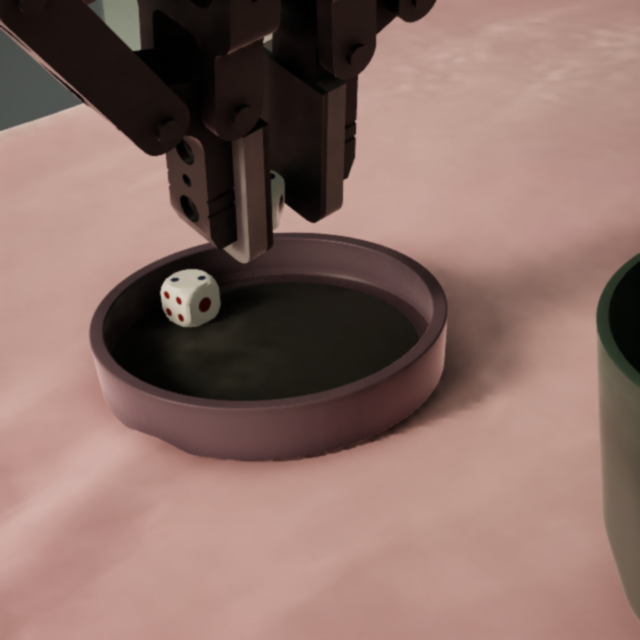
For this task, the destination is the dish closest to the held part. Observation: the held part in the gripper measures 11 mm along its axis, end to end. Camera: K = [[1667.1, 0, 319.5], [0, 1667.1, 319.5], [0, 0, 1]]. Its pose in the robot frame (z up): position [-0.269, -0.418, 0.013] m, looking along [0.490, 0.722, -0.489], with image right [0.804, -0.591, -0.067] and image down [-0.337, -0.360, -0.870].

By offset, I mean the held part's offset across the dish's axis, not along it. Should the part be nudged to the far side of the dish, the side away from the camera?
No
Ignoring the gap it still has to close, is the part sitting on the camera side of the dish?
No
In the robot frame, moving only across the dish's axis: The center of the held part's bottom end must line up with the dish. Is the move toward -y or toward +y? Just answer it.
-y
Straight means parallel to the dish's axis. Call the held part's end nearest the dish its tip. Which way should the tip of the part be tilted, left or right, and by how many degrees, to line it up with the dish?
Right, 3 degrees
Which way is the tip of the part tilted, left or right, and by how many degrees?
Left, 3 degrees
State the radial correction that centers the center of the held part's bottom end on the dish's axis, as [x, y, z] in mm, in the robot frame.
[-0.2, -0.8, 0.0]
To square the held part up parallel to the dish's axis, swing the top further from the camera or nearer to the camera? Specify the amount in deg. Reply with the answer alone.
further, 16°
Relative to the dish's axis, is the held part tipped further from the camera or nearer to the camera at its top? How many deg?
nearer, 16°
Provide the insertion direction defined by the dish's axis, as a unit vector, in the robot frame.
[0.00, 0.00, -1.00]
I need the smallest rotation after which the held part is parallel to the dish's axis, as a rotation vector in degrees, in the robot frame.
[-15, 6, 0]
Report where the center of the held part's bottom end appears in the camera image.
x=257, y=218
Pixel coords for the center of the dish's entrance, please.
x=267, y=312
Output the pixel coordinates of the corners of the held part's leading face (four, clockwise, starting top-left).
x=239, y=200, x=285, y=206, x=276, y=237, x=229, y=230
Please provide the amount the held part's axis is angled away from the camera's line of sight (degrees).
49°
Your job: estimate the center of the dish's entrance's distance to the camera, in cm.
38.7 cm
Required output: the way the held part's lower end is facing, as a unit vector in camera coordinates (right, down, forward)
[-0.01, 0.71, 0.70]
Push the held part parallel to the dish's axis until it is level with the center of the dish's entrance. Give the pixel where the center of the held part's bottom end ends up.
x=266, y=310
